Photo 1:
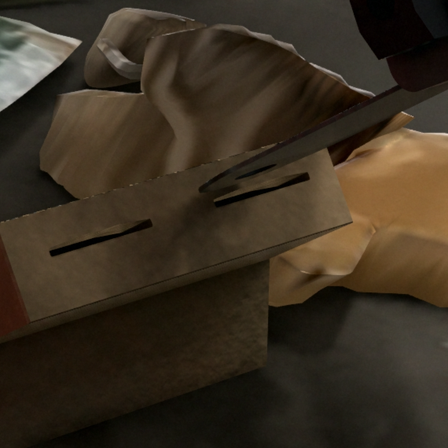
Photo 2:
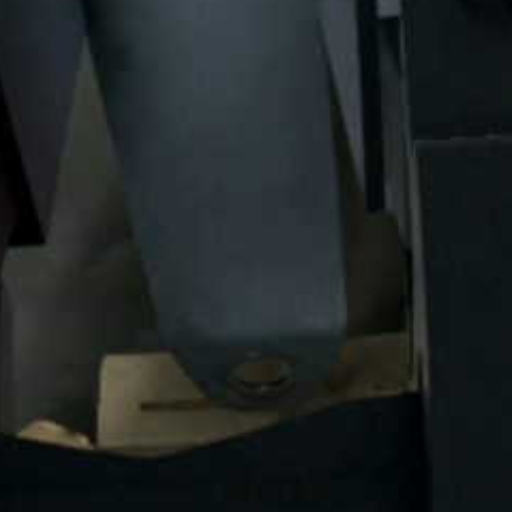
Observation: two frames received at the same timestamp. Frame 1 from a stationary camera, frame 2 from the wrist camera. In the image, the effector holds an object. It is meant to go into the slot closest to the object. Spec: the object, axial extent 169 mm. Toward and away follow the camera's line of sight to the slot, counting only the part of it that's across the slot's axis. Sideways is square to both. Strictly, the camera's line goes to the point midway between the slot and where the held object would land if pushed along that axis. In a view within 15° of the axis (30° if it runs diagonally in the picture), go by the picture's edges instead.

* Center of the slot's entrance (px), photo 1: (261, 188)
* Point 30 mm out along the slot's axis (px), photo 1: (350, 146)
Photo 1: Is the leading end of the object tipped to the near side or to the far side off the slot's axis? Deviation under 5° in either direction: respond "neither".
neither
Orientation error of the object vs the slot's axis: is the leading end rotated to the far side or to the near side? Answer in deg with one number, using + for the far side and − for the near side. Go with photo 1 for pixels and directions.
-3
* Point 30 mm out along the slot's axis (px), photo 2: (193, 282)
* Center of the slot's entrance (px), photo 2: (210, 403)
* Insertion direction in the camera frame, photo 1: [-0.49, 0.24, 0.84]
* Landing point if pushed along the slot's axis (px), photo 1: (219, 187)
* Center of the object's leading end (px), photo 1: (221, 185)
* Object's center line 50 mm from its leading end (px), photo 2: (230, 185)
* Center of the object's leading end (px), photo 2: (268, 409)
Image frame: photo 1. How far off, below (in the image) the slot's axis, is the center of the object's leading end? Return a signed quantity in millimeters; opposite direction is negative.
-3.7
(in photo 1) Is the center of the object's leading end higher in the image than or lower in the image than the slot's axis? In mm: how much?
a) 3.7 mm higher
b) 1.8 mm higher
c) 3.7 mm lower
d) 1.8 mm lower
a
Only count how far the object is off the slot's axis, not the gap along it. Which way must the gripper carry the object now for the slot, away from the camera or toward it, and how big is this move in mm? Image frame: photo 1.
Away from the camera, 8.6 mm.
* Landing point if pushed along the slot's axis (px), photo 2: (269, 412)
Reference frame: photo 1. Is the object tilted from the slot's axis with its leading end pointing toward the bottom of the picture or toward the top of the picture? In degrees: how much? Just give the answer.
0°
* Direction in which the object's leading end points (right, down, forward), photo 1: [-0.53, 0.26, 0.81]
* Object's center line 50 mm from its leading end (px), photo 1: (383, 106)
